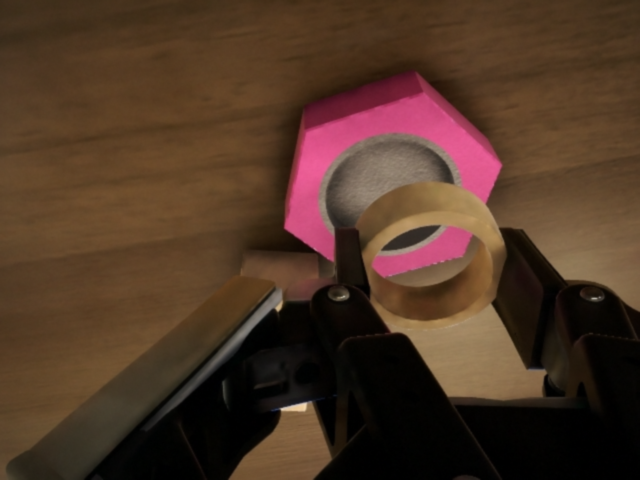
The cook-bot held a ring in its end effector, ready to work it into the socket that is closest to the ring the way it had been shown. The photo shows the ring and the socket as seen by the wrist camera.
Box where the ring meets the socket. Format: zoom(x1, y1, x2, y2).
zoom(220, 40, 530, 350)
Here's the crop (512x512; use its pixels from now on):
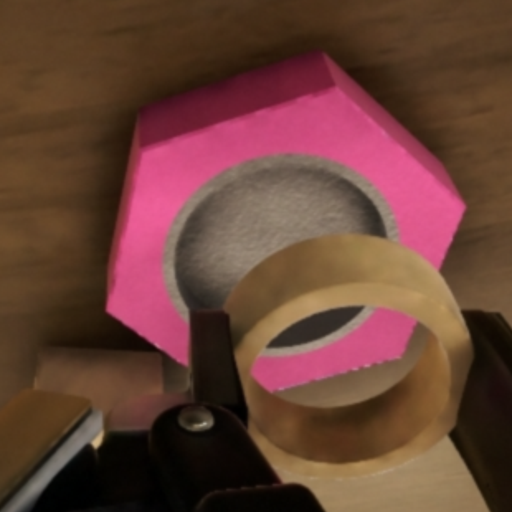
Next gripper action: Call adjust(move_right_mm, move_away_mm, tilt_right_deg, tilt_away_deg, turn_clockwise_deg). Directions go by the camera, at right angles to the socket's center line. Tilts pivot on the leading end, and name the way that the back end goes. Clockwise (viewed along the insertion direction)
adjust(-6.3, 3.8, 1, 0, 0)
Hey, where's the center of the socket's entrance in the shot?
(280, 262)
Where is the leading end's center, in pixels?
(334, 334)
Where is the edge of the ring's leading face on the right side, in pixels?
(454, 306)
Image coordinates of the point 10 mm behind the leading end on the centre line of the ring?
(343, 370)
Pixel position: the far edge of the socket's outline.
(302, 344)
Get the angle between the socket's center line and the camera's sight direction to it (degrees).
33
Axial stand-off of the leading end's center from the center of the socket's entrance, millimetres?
32 mm
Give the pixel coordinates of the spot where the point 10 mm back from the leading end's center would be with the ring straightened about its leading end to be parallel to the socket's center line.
(344, 370)
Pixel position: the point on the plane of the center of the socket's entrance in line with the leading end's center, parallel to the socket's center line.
(307, 238)
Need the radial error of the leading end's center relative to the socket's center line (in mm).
7
